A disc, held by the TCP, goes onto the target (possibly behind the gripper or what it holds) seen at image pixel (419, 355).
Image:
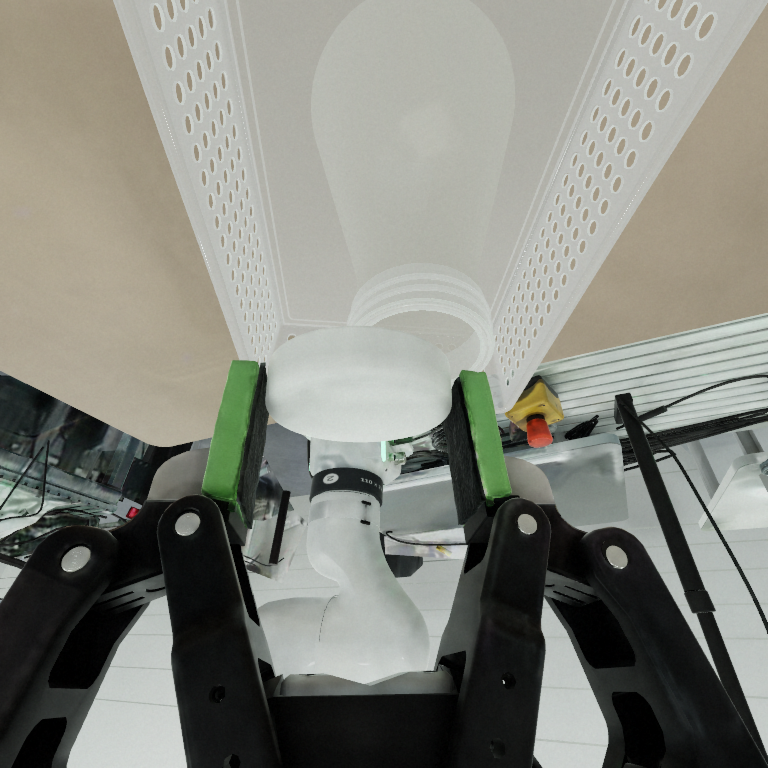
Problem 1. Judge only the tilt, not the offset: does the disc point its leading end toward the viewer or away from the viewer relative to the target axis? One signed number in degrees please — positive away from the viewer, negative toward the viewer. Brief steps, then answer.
Leading end at (360, 371)
10 mm back along its center line: (360, 403)
If it were straight, that would be at (358, 400)
The difference has a component of 3.3 px away from the viewer
At about 1.87 px/mm, that's 3.3 / 1.87 = 1.8 mm
Its rear end leans asin(1.8 / 10) = 10° that way, so its leading end points toward the viewer
Answer: -10
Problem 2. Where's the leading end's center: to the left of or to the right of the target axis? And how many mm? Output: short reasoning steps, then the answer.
Leading end at (360, 371), target at (419, 355)
Gap along the axis ≈ 6.7 mm
Pushed straight on, it lands at (361, 354)
Its miss has a component of 57.7 px to the left
Scale that way ≈ 3.25 px/mm
Offset = 57.7 / 3.25 = 17.8 mm
Answer: 17.8 mm left
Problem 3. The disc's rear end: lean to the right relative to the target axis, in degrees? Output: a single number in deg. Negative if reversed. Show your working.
Leading end at (360, 371)
10 mm back along its center line: (360, 403)
If it were straight, that would be at (358, 400)
The difference has a component of 1.2 px to the right
At about 3.49 px/mm, that's 1.2 / 3.49 = 0.3 mm
Its rear end leans asin(0.3 / 10) = 2° that way, so its leading end points to the left
Answer: 2
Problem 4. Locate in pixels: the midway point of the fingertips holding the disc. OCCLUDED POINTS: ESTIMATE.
(359, 378)
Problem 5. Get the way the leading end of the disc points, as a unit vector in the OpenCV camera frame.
[-0.01, -0.91, 0.41]
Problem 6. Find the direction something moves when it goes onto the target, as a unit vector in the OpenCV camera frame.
[0.02, -0.82, 0.57]
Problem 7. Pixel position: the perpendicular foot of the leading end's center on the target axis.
(419, 373)
